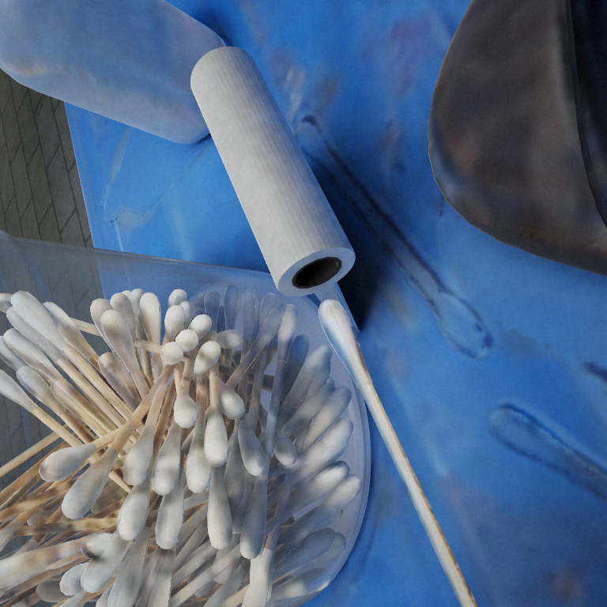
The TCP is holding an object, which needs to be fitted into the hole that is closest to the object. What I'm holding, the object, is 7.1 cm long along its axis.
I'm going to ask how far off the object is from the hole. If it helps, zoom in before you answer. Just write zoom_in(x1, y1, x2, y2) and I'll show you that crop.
zoom_in(190, 210, 470, 490)
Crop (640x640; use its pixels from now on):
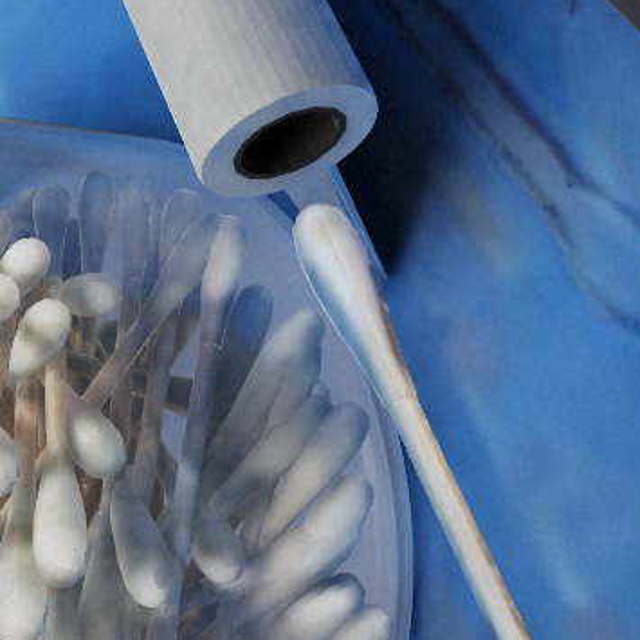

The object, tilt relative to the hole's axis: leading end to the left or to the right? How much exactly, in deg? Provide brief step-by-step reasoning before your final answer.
Leading end at (310, 209)
20 mm back along its center line: (435, 474)
If it were straight, that would be at (435, 474)
The difference has a component of 0.4 px to the left
At about 15.91 px/mm, that's 0.4 / 15.91 = 0.0 mm
Its rear end leans asin(0.0 / 20) = 0° that way
Answer: 0°

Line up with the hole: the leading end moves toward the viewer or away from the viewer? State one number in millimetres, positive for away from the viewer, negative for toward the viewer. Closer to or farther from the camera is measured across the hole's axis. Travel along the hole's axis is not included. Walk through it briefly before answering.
Leading end at (310, 209), hole at (290, 144)
Gap along the axis ≈ 3.0 mm
Pushed straight in, it lands at (294, 174)
Its miss has a component of 28.7 px away from the viewer
Scale that way ≈ 6.25 px/mm
Offset = 28.7 / 6.25 = 4.6 mm
Answer: -4.6

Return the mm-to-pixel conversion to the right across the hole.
14.9

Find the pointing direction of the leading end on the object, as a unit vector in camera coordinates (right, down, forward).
[-0.37, -0.83, 0.41]

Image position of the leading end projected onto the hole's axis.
(307, 180)
